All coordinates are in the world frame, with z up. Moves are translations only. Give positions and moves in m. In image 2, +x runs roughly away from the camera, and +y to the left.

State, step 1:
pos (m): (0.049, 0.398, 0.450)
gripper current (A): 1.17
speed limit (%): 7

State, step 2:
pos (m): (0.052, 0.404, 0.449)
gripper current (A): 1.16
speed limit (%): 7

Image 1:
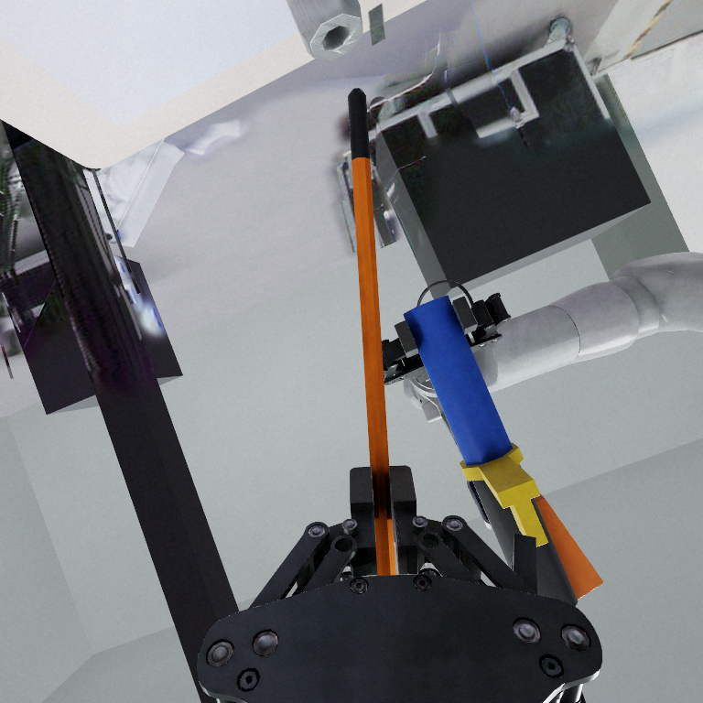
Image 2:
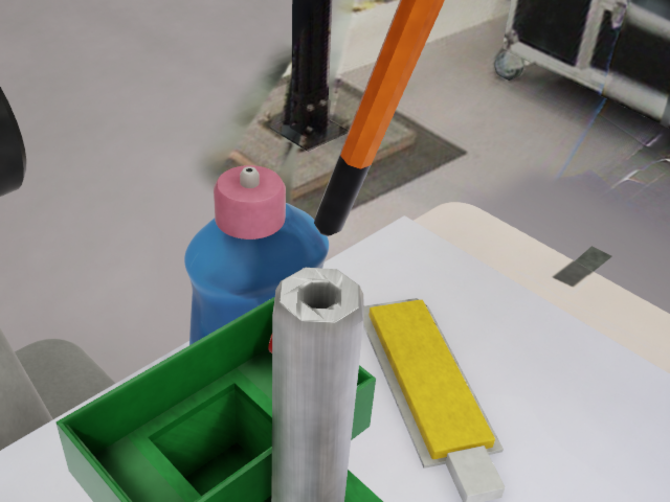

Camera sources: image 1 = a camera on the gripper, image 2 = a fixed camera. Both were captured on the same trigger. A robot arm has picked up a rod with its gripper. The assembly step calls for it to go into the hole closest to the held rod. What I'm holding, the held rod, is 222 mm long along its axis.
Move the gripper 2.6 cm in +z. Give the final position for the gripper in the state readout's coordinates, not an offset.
(0.052, 0.404, 0.475)
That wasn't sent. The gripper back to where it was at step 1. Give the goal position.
(0.049, 0.398, 0.450)
